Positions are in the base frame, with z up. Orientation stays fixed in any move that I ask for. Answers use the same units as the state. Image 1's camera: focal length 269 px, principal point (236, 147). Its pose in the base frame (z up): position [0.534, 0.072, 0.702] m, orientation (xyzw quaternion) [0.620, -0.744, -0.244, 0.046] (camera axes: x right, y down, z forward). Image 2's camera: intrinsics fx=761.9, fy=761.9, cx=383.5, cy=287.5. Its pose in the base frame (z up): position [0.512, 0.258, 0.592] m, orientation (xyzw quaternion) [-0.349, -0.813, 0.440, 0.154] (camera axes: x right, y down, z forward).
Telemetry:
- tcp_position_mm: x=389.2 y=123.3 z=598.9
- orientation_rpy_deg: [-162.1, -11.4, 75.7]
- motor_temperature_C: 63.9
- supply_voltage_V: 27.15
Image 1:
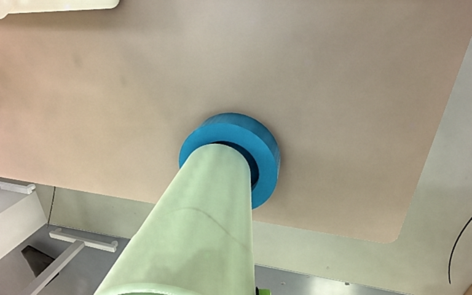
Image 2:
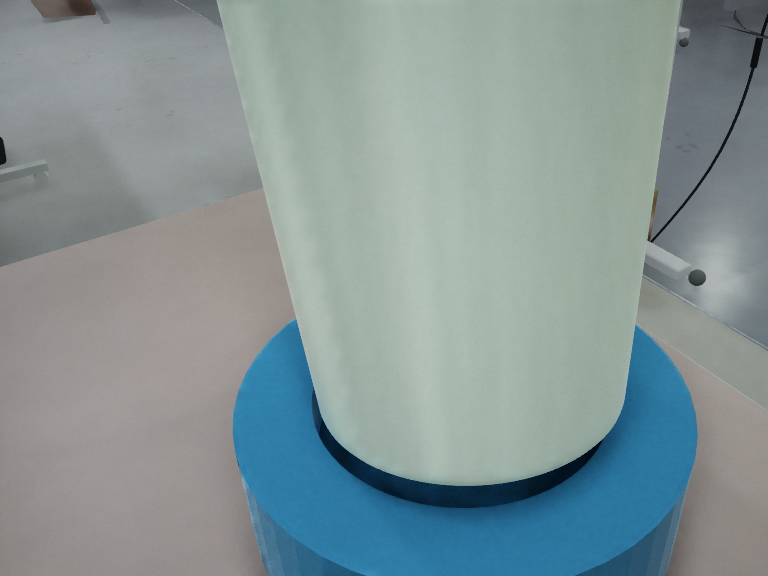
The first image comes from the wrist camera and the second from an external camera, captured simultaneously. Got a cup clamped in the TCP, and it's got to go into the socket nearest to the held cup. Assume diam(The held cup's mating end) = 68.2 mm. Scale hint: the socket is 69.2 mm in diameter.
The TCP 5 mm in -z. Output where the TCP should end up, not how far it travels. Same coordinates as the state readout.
x=389.2 y=123.3 z=593.9
